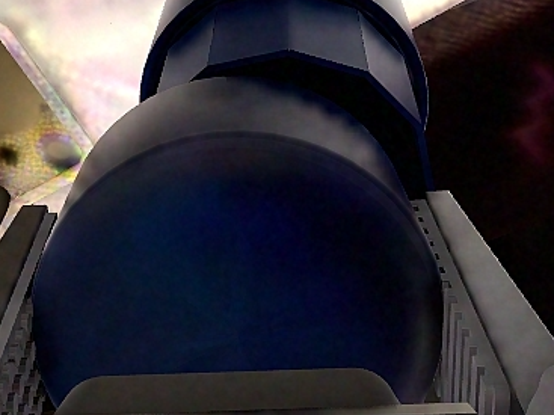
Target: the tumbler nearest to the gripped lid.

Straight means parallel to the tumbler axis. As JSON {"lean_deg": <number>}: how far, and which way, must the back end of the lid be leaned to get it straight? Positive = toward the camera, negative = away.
{"lean_deg": -11}
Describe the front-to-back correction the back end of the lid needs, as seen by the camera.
Leaning away from the camera
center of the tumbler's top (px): (282, 186)
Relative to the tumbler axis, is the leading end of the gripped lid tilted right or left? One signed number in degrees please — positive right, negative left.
-3
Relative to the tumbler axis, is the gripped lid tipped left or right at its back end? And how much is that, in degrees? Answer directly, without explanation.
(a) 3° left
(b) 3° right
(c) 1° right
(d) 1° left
b
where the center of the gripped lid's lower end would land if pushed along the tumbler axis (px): (239, 214)
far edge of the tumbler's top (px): (276, 305)
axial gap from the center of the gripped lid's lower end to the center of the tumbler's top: 8.2 mm
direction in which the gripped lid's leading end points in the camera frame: [0.00, -0.24, 0.97]
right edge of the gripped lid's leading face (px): (409, 244)
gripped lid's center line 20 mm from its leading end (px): (237, 292)
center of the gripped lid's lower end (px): (237, 239)
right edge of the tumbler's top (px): (434, 193)
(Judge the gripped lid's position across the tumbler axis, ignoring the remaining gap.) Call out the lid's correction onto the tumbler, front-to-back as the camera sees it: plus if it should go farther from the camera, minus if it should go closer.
-7.1 mm
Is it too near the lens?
No
